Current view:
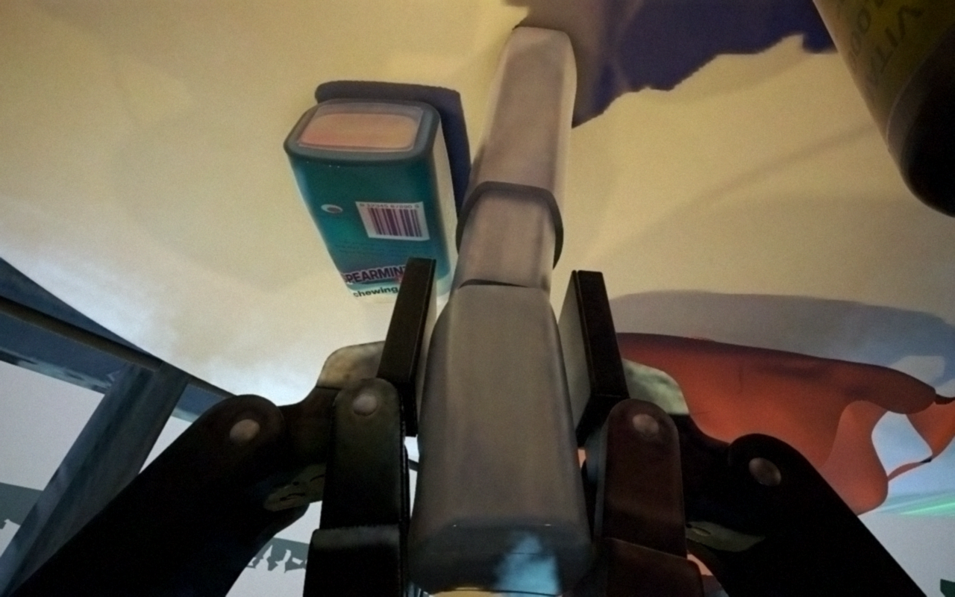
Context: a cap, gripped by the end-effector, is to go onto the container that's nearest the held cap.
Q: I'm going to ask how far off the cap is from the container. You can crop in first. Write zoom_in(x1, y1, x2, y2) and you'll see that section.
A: zoom_in(260, 87, 770, 597)
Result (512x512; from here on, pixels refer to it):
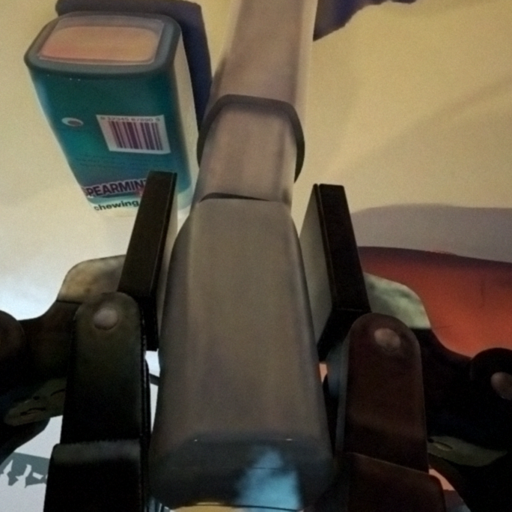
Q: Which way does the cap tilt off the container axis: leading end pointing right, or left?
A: left
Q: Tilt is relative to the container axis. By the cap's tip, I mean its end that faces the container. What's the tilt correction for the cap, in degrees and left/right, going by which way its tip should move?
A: 8° right
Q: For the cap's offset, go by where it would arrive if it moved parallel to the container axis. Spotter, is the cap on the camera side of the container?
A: Yes
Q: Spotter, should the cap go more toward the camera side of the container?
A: No
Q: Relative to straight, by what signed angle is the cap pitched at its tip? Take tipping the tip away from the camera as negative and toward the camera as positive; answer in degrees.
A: -13°
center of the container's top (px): [236, 243]
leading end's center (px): [233, 271]
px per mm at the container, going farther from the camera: 2.0
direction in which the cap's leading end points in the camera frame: [0.01, -0.70, 0.71]
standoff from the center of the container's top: 8.4 mm
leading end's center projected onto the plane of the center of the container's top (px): [238, 239]
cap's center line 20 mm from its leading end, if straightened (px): [219, 361]
